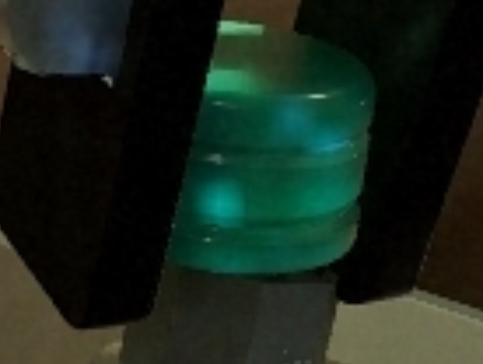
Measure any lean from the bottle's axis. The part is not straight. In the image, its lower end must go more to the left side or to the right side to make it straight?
left
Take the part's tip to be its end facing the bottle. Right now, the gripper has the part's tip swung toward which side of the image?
Right
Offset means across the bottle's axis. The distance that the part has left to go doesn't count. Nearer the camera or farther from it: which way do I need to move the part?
Farther from it.
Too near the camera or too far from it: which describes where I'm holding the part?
Too near the camera.
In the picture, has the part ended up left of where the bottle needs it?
Yes
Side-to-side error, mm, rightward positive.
-2.9 mm
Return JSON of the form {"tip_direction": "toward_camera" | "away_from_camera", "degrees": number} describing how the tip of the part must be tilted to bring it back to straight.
{"tip_direction": "toward_camera", "degrees": 5}
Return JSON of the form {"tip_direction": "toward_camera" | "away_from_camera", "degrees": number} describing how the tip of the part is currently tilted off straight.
{"tip_direction": "away_from_camera", "degrees": 5}
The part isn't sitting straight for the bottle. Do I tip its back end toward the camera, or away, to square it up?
Away
